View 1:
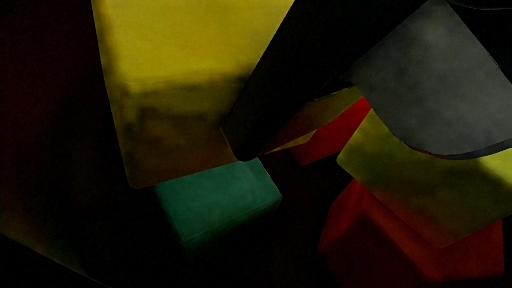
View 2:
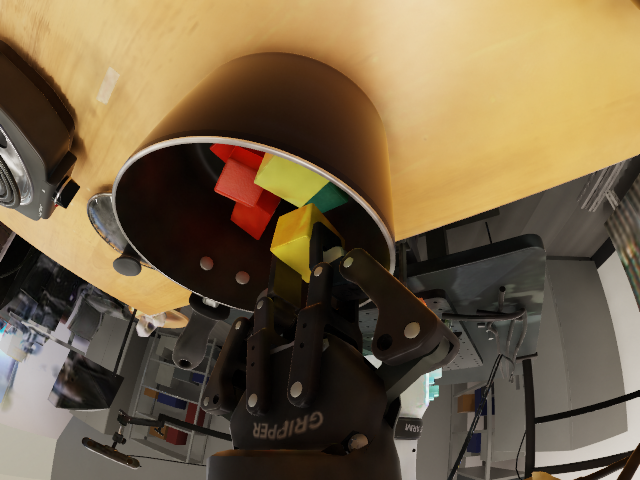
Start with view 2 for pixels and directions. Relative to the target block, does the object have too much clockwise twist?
Yes.
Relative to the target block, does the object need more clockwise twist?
No.
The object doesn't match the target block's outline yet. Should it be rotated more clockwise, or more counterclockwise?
It should be rotated more counterclockwise.
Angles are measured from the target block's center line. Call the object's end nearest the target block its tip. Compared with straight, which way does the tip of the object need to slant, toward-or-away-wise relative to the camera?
Toward the camera
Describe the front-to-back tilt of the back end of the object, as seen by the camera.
Leaning toward the camera
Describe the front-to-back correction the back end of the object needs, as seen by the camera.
Leaning away from the camera
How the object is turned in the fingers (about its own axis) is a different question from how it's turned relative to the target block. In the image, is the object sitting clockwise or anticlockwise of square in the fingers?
clockwise
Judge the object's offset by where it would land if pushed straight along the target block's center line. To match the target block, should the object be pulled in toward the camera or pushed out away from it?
Pulled in
